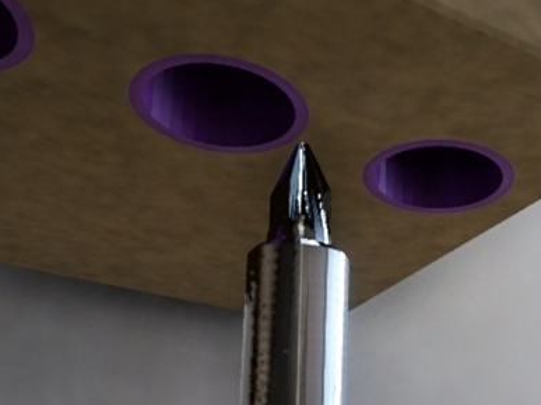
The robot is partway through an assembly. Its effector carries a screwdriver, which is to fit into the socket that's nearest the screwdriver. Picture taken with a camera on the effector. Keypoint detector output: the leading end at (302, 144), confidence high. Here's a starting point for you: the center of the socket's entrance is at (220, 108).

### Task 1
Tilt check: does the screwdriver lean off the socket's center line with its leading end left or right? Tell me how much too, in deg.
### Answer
Left, 1 degree
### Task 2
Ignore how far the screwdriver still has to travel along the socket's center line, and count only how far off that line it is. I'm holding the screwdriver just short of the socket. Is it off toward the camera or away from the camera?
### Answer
It's off toward the camera.
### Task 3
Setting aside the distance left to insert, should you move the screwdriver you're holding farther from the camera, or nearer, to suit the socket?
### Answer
Farther
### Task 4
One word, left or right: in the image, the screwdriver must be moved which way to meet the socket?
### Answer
left
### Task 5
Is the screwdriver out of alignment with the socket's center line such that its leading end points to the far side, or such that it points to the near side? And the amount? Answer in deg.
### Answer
Near side, 4 degrees
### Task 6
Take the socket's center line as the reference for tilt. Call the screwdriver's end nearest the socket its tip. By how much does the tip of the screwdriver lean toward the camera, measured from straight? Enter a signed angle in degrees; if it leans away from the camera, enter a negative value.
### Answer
4°
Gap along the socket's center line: 5 mm
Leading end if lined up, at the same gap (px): (217, 157)
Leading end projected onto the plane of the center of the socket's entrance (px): (304, 94)
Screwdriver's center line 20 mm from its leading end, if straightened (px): (292, 344)
